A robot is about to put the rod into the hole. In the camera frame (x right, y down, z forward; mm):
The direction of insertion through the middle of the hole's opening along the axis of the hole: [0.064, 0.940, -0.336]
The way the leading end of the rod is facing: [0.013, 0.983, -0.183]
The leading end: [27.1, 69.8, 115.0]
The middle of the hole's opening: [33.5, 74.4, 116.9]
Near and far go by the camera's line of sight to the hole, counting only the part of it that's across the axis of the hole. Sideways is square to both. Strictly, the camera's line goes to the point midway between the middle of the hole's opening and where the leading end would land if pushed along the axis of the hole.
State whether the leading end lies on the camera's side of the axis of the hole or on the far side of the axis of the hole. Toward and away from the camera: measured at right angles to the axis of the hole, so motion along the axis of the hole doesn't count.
Camera's side
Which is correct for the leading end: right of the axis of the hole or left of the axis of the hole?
Left
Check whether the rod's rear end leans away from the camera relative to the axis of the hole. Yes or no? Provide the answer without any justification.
No
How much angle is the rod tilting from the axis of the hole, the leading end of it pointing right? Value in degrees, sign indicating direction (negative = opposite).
-5
